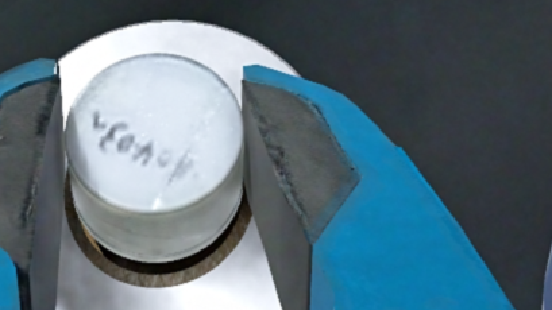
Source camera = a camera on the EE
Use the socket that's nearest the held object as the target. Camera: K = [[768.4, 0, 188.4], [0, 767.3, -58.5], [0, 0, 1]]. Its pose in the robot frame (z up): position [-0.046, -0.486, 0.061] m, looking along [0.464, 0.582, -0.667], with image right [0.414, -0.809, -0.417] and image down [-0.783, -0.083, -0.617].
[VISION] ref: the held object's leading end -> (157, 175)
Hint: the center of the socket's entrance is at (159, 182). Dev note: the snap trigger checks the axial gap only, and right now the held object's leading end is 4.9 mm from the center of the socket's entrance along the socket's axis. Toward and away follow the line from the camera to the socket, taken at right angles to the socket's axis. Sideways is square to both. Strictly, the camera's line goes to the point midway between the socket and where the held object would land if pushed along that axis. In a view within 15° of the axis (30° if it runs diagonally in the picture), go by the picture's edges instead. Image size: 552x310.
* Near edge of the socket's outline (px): (198, 263)
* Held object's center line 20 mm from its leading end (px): (154, 133)
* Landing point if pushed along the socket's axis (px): (160, 181)

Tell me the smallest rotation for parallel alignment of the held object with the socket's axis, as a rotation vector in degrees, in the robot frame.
[-2, -10, -4]

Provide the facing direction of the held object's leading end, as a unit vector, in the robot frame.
[-0.19, 0.37, -0.91]

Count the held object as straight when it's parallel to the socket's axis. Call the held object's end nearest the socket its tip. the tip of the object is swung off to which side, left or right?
left

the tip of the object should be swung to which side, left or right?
right

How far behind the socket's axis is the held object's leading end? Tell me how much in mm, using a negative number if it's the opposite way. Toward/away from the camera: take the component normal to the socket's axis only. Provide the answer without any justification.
0

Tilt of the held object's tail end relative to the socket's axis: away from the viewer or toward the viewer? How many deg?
Away, 5.7°

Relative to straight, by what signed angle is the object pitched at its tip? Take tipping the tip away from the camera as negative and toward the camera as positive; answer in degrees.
+5.7°

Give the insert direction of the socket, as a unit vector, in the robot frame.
[0.00, 0.35, -0.94]
